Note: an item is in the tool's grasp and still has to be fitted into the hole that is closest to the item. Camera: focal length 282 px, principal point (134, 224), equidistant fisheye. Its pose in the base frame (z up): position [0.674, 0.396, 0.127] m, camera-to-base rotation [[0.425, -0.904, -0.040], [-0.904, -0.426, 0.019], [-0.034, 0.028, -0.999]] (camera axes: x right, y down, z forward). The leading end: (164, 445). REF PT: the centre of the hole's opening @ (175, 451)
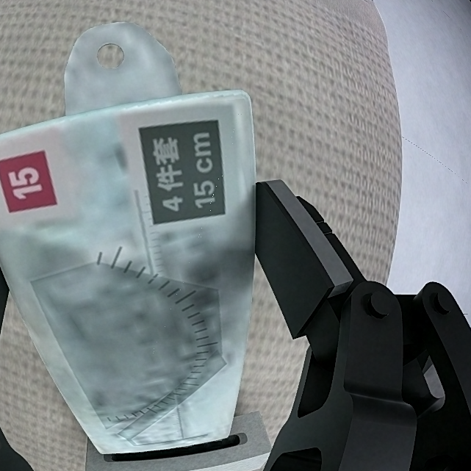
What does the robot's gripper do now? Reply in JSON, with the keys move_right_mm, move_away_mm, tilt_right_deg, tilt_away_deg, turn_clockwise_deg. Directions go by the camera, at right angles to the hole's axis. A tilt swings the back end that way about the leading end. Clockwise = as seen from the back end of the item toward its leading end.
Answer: {"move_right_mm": 6.5, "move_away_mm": -3.3, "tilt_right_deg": 0, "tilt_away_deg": -2, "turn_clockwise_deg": 1}
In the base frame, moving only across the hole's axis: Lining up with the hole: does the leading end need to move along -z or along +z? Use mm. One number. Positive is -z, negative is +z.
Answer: -2.8
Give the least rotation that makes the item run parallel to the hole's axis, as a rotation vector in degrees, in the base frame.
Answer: [1, -2, 0]
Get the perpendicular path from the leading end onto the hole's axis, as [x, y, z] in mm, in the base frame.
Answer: [2.6, -6.2, 2.8]
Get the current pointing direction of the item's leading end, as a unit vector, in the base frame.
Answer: [-0.78, -0.51, -0.36]
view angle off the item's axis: 22 deg
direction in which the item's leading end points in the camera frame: [0.14, 0.91, 0.38]
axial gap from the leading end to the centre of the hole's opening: 5.4 mm
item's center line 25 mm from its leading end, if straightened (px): (161, 431)
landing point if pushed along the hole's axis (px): (164, 448)
